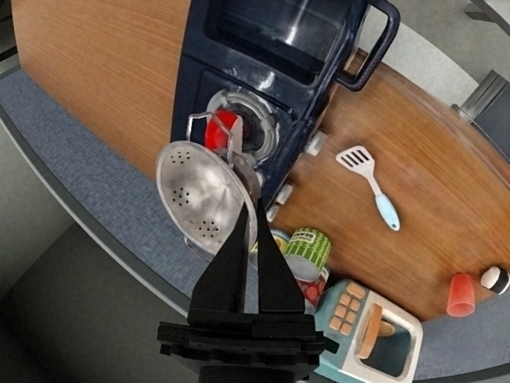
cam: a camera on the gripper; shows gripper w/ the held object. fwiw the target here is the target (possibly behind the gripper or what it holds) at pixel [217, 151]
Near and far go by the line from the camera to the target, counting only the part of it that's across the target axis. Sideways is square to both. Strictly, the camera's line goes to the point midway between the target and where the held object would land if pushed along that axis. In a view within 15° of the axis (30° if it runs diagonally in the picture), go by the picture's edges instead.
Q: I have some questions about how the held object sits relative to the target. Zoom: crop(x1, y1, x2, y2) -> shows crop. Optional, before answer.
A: crop(190, 100, 330, 240)
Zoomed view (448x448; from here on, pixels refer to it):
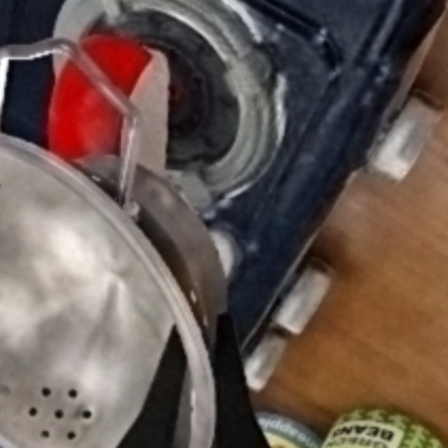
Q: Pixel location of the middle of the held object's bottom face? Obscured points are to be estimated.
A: (128, 264)
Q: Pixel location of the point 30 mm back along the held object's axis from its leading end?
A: (52, 321)
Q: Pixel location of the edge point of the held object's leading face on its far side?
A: (74, 309)
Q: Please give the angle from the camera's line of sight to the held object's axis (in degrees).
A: 48 degrees
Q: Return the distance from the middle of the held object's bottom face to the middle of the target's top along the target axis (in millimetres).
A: 23.6 mm
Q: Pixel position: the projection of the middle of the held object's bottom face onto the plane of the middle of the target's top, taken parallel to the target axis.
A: (174, 214)
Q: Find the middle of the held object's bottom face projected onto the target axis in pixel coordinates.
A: (36, 211)
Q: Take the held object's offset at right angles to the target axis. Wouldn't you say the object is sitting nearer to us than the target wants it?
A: Yes
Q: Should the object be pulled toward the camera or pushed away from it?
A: pushed
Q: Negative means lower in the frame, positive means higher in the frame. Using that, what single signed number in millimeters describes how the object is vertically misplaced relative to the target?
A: -27.0 mm
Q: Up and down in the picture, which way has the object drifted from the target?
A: Down
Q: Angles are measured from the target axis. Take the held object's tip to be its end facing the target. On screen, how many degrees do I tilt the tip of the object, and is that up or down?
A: 8°, up
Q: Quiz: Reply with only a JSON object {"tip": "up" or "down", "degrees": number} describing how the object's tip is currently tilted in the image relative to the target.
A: {"tip": "down", "degrees": 8}
